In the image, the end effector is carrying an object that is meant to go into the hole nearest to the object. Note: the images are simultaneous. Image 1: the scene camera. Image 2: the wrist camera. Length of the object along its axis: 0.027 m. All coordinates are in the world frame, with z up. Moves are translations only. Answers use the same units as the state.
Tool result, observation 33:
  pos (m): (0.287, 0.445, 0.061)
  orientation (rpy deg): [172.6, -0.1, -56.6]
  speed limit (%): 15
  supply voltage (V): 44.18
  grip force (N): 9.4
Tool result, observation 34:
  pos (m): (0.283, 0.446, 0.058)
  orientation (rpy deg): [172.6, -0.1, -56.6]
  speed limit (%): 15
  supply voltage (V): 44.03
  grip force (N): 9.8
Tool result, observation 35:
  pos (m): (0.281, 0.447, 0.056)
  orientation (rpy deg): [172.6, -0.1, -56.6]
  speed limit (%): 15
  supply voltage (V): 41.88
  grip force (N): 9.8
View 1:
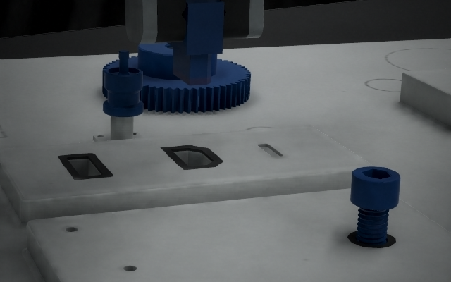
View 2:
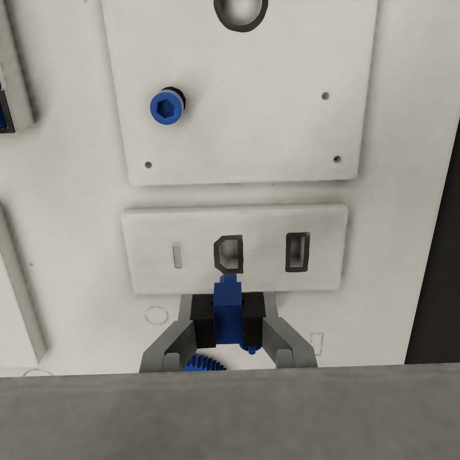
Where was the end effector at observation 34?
(0.283, 0.446, 0.058)
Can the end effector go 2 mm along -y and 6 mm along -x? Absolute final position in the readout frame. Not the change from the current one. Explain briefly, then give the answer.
Now at (0.281, 0.447, 0.056)
Move by (-0.006, -0.002, 0.000)
x: 0.281 - 0.006 = 0.275
y: 0.447 - 0.002 = 0.445
z: 0.056 + 0.000 = 0.056
Answer: (0.275, 0.445, 0.056)
